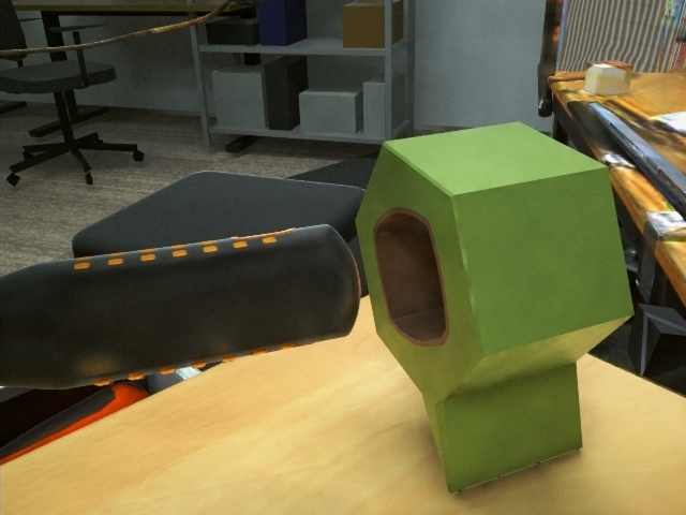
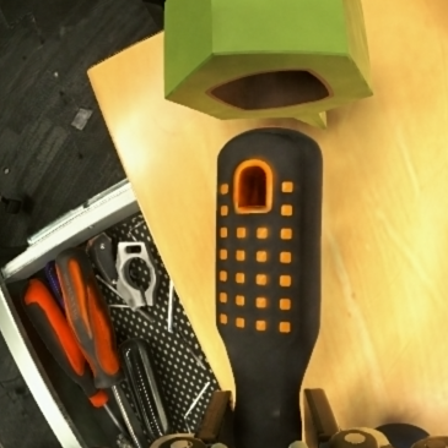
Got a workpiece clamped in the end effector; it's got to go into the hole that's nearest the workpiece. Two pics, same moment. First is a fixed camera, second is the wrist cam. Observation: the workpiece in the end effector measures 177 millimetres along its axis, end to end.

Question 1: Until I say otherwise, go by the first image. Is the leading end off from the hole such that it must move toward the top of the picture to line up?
no
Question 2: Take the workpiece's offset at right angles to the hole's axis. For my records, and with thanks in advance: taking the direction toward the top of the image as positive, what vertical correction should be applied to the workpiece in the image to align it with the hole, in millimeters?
-2.6 mm
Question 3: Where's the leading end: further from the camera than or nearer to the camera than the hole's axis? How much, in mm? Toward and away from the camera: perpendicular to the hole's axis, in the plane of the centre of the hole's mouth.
nearer, 0.9 mm
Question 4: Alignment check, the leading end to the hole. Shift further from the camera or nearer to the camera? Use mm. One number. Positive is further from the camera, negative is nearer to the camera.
0.9
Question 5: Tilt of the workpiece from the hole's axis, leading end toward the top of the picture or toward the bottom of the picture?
down
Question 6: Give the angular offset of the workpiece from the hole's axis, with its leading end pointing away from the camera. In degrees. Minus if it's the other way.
-3
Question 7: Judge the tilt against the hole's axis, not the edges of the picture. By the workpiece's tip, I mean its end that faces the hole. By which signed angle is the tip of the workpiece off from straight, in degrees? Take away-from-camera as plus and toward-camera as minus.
-3°
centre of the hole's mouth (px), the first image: (407, 277)
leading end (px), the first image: (355, 277)
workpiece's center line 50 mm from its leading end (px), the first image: (134, 314)
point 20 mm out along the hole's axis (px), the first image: (330, 294)
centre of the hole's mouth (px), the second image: (271, 92)
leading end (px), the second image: (272, 128)
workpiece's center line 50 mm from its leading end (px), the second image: (271, 291)
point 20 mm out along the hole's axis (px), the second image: (275, 150)
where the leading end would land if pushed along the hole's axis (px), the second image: (270, 89)
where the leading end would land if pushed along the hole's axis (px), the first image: (406, 266)
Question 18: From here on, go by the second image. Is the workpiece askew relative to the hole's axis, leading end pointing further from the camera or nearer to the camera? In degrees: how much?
further, 1°
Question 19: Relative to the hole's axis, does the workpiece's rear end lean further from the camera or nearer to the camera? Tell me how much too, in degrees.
nearer, 1°
